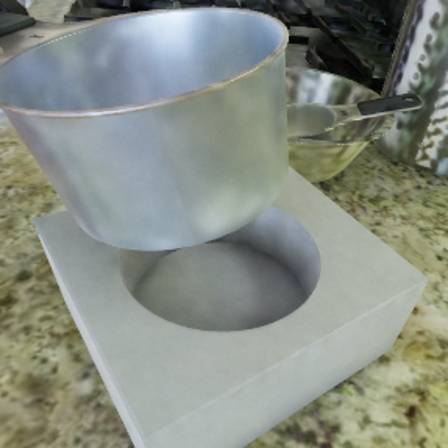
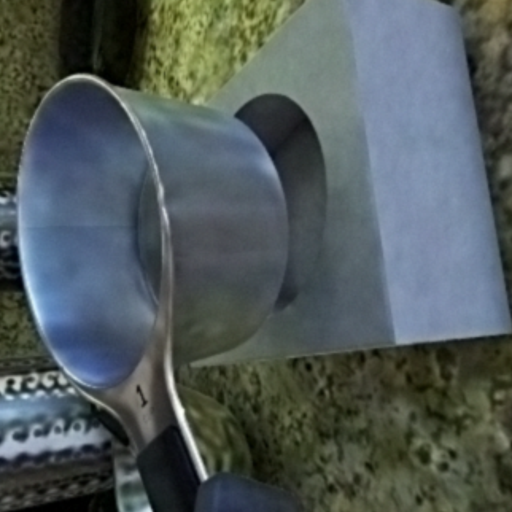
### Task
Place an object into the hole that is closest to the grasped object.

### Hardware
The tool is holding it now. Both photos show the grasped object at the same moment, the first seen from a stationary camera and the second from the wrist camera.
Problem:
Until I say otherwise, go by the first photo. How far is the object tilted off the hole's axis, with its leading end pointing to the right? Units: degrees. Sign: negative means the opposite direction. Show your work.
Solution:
Leading end at [183, 182]
50 mm back along its center line: [137, 33]
If it were straight, that would be at [175, 33]
The difference has a component of 38.5 px to the left
At about 3.61 px/mm, that's 38.5 / 3.61 = 10.7 mm
Its back end leans asin(10.7 / 50) = 12° that way, so its leading end points to the right
So: 12
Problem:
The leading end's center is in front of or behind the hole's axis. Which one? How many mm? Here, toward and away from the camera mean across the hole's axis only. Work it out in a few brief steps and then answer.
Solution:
The first photo: leading end at [183, 182], hole at [223, 251]
The second photo: leading end at [202, 234], hole at [254, 209]
Let g be the gap along the axis, d the offset away from the first photo's camera, and s the offset to the right in the first photo
s ≈ -15.3 mm
In the first photo it looks 25.6 mm out along the axis: 0.74 g + 0.67 d + 0.04 s = 25.6
In the second photo it looks 9.6 mm across the axis (down is positive): 0.99 d - 0.15 s = 9.6
Solving: g = 28.7 mm, d = 7.4 mm
So: 7.4 mm behind
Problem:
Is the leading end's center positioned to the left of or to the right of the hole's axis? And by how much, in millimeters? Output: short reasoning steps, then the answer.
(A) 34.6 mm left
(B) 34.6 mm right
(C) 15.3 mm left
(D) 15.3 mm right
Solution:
Leading end at [183, 182], hole at [223, 251]
Gap along the axis ≈ 28.7 mm
Pushed straight in, it lands at [187, 240]
Its miss has a component of 36.4 px to the left
Scale that way ≈ 2.38 px/mm
Offset = 36.4 / 2.38 = 15.3 mm
So: C
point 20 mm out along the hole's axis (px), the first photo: [224, 213]
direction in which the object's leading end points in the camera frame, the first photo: [0.09, 0.68, 0.72]
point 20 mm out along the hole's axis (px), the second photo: [208, 205]
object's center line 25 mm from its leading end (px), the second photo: [139, 237]
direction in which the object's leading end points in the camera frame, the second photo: [0.74, -0.11, 0.66]
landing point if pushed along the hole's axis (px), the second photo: [272, 237]
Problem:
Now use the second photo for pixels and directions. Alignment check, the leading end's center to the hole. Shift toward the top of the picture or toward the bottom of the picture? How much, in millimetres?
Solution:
10.0 mm up
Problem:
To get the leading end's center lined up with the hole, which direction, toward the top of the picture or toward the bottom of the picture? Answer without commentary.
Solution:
up
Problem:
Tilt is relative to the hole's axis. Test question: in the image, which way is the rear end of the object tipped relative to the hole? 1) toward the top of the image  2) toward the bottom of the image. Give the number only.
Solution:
2
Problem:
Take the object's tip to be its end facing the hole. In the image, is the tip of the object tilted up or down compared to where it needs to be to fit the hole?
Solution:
up
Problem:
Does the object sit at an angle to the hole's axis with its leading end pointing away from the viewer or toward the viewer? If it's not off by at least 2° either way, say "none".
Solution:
away
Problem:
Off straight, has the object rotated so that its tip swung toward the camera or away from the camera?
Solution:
Away from the camera
